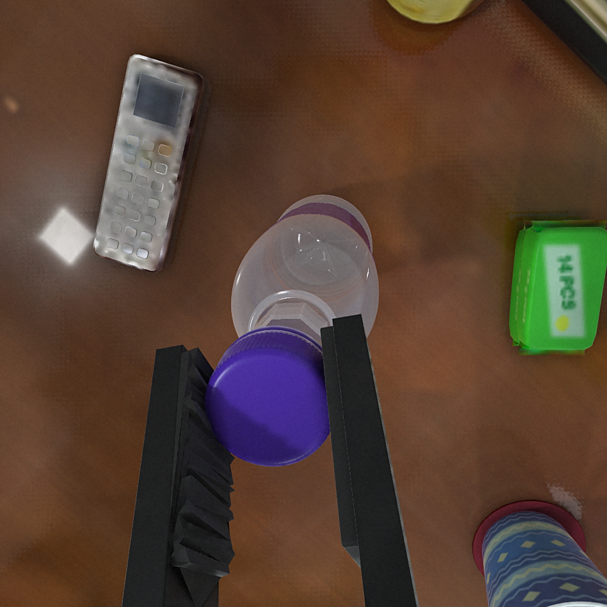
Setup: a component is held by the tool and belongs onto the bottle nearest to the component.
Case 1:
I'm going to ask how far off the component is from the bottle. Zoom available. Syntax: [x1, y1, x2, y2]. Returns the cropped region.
[160, 290, 350, 480]
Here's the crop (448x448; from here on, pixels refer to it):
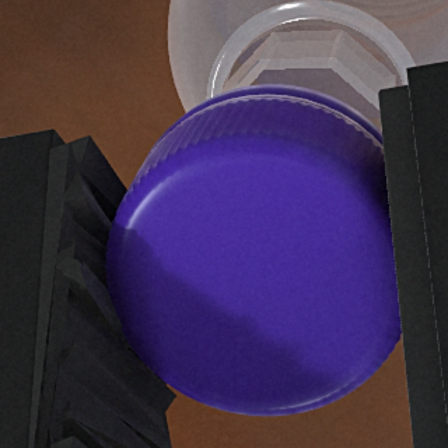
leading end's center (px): (277, 214)
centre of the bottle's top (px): (302, 144)
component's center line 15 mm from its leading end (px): (258, 279)
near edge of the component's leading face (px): (317, 89)
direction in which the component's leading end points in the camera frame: [0.07, -0.28, 0.96]
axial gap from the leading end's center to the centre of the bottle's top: 28 mm
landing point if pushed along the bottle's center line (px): (305, 128)

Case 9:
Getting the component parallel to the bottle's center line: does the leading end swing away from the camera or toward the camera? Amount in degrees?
away, 0.6°

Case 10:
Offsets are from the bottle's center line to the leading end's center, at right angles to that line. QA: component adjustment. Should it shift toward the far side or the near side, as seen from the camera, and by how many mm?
Far side, 2 mm
